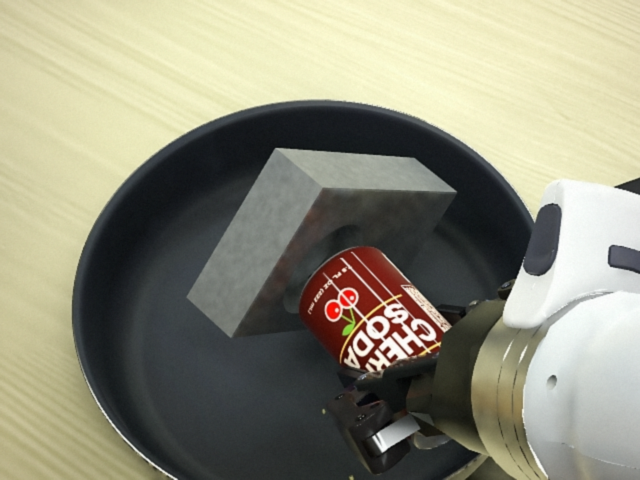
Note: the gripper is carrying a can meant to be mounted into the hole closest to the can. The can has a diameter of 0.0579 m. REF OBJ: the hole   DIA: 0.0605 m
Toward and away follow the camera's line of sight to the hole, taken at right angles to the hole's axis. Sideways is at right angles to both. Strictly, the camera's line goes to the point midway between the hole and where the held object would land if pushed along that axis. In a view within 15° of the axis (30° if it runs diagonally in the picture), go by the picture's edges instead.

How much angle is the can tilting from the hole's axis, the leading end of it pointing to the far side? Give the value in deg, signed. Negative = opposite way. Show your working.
If it were straight, the can would be seen about 67° from end-on
It's seen about 61° from end-on
Its back end leans 67 - 61 = 6° to the near side, so its leading end points to the far side
So: 6

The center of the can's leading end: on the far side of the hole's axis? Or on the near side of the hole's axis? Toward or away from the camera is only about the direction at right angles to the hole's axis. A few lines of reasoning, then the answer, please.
Leading end at [336, 281], hole at [323, 269]
Gap along the axis ≈ 9.2 mm
Pushed straight in, it lands at [324, 271]
Its miss has a component of 1.9 px to the far side
Scale that way ≈ 0.73 px/mm
Offset = 1.9 / 0.73 = 2.6 mm
So: Far side

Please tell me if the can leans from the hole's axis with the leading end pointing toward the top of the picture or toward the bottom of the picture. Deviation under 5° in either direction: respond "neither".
Up

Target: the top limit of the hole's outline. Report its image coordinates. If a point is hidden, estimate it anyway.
[360, 227]

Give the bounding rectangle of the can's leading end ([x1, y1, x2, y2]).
[297, 245, 374, 316]

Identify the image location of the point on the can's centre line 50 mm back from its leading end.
[391, 342]

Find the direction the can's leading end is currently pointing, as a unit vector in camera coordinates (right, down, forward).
[-0.58, -0.64, 0.51]

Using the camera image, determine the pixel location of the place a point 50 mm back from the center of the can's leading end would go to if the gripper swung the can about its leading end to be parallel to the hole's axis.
[401, 337]

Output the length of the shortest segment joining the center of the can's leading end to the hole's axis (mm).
2.6 mm
